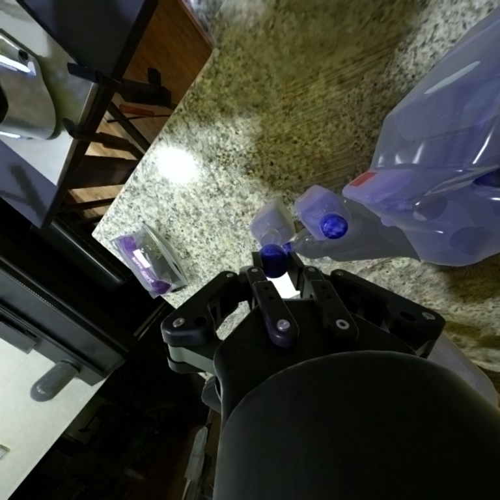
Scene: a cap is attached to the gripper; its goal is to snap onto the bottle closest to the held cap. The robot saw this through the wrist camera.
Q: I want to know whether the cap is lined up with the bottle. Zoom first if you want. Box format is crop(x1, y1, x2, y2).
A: crop(230, 220, 330, 320)
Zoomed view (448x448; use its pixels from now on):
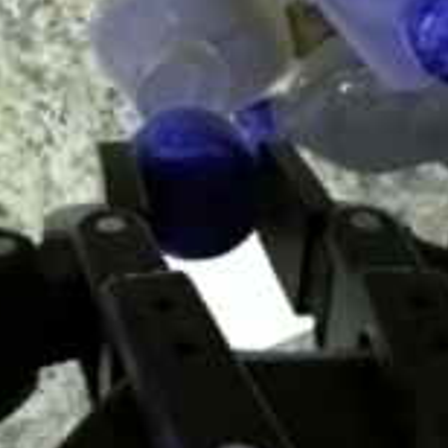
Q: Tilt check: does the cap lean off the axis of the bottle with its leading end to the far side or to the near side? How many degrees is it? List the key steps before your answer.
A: Leading end at (186, 167)
10 mm back along its center line: (192, 187)
If it were straight, that would be at (184, 188)
The difference has a component of 1.9 px to the near side
At about 3.96 px/mm, that's 1.9 / 3.96 = 0.5 mm
Its tail end leans asin(0.5 / 10) = 3° that way, so its leading end points to the far side
Final answer: 3° to the far side
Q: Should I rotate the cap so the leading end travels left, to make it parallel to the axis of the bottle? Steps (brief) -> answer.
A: Leading end at (186, 167)
10 mm back along its center line: (192, 187)
If it were straight, that would be at (184, 188)
The difference has a component of 8.4 px right
At about 4.55 px/mm, that's 8.4 / 4.55 = 1.8 mm
Its tail end leans asin(1.8 / 10) = 10° that way, so its leading end points left
Final answer: no
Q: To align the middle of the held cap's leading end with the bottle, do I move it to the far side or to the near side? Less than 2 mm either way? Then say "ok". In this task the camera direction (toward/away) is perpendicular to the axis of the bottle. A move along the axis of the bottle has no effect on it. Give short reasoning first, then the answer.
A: Leading end at (186, 167), bottle at (179, 101)
Gap along the axis ≈ 57.9 mm
Pushed straight on, it lands at (195, 79)
Its miss has a component of 23.8 px to the near side
Scale that way ≈ 3.07 px/mm
Offset = 23.8 / 3.07 = 7.8 mm
Final answer: far side
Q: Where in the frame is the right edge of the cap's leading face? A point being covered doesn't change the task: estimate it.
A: (251, 170)
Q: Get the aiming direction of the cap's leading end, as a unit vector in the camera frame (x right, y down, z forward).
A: [-0.03, -0.39, 0.92]
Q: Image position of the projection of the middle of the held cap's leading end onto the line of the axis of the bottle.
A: (166, 194)
